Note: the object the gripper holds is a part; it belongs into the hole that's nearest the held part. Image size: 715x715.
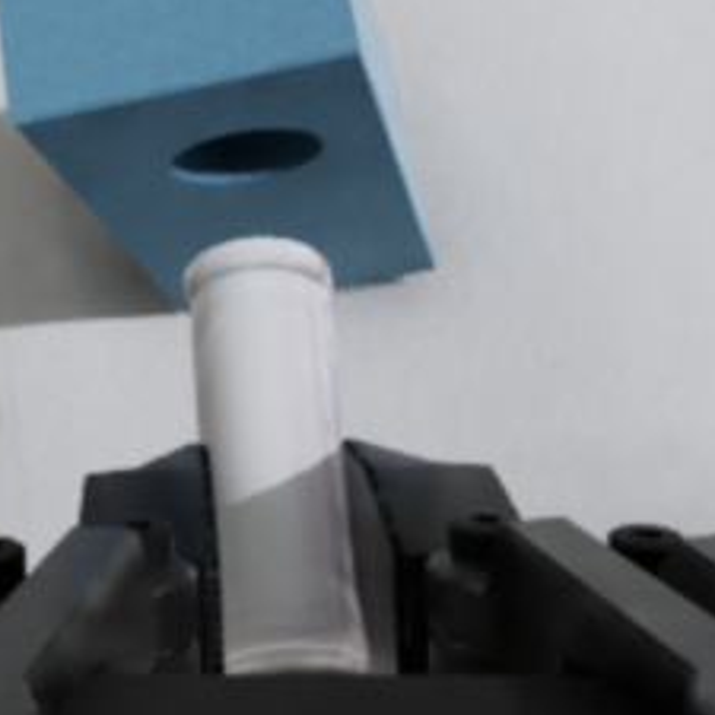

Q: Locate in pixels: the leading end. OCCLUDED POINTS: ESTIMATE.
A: (255, 271)

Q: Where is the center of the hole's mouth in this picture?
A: (246, 156)

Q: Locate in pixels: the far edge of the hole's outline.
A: (250, 180)

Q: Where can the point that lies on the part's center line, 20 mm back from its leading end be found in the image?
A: (269, 420)

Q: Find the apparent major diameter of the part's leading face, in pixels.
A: 146

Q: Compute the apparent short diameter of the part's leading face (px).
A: 69

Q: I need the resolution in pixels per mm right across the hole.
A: 8.0

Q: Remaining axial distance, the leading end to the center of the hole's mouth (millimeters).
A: 13 mm

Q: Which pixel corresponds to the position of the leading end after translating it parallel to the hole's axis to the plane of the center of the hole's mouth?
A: (239, 173)

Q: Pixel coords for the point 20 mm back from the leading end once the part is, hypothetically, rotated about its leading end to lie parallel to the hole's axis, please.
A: (283, 430)

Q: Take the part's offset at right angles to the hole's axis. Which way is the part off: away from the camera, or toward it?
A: away

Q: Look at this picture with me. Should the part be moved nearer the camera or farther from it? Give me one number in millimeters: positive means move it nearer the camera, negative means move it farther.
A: +6 mm

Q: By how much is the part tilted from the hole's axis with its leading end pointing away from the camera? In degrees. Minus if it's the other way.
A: 13

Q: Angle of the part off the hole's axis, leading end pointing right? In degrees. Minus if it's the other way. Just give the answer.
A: 4

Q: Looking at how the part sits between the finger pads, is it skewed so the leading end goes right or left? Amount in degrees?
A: 1 degree left

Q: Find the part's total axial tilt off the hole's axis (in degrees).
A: 14
